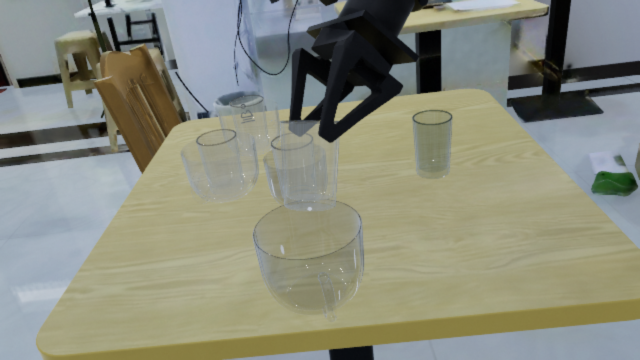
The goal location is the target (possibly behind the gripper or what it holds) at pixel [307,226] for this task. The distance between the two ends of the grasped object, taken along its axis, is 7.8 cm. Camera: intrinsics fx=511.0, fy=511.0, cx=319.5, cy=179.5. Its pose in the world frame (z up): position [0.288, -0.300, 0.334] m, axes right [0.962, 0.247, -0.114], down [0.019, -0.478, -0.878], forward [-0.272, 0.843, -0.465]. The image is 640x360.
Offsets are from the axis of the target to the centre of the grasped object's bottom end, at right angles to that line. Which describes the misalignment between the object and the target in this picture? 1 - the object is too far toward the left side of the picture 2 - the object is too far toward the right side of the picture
2
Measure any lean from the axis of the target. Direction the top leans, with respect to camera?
Away from the camera.
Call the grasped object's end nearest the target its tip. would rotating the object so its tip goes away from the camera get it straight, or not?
yes
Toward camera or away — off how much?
2.8 mm away from the camera.
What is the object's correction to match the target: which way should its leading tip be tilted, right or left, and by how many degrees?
Right, 8 degrees
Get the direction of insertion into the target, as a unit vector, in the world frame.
[0.00, 0.00, -1.00]
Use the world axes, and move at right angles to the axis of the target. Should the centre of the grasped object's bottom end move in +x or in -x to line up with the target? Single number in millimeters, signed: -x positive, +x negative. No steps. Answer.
+4.0
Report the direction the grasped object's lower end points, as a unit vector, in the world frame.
[-0.02, -0.36, -0.93]
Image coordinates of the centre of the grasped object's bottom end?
(310, 206)
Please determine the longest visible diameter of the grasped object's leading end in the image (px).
51 px
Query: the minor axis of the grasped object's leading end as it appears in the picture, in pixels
10 px
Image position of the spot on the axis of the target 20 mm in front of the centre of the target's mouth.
(304, 208)
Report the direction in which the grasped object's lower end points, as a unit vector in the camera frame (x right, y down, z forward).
[0.00, 0.99, 0.13]
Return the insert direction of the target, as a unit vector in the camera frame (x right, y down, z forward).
[0.11, 0.88, 0.46]
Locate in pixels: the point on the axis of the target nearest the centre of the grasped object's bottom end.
(304, 209)
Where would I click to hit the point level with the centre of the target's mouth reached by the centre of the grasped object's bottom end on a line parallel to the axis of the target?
(312, 224)
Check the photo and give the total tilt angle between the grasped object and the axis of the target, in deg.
21 deg
